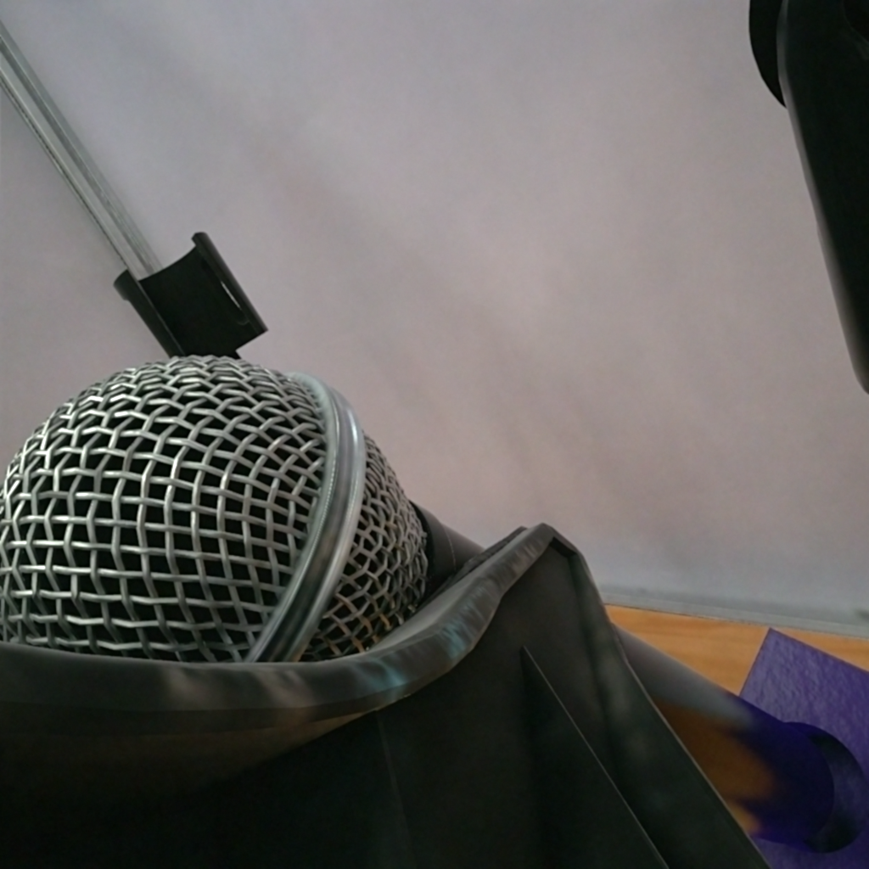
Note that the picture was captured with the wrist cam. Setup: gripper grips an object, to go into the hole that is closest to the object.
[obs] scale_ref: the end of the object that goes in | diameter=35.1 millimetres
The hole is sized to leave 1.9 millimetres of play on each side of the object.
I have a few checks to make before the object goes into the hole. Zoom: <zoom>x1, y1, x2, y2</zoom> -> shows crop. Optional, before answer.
<zoom>579, 579, 869, 869</zoom>
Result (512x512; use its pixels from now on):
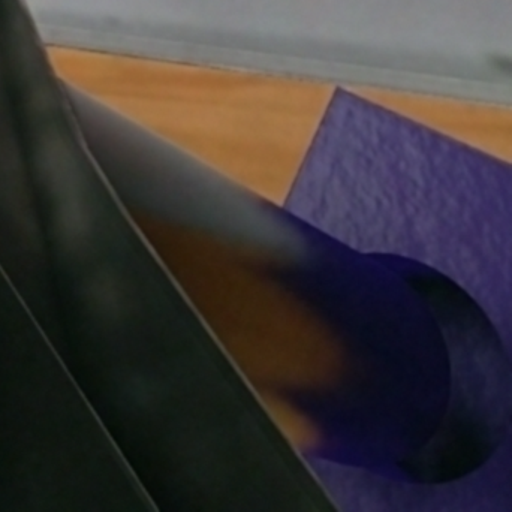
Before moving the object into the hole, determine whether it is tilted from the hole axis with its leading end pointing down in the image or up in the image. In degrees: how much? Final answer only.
down, 2 degrees
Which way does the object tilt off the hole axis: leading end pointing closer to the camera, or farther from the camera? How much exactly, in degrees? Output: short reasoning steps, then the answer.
Leading end at [344, 354]
50 mm back along its center line: [229, 306]
If it were straight, that would be at [239, 319]
The difference has a component of 12.1 px farther from the camera
At about 6.78 px/mm, that's 12.1 / 6.78 = 1.8 mm
Its rear end leans asin(1.8 / 50) = 2° that way, so its leading end points closer to the camera
So: closer, 2 degrees
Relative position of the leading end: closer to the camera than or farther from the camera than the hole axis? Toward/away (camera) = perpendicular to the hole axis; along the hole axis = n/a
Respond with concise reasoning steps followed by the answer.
Leading end at [344, 354], hole at [392, 362]
Gap along the axis ≈ 16.4 mm
Pushed straight in, it lands at [372, 364]
Its miss has a component of 20.1 px farther from the camera
Scale that way ≈ 6.08 px/mm
Offset = 20.1 / 6.08 = 3.3 mm
So: farther
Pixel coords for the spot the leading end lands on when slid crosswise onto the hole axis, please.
[365, 353]
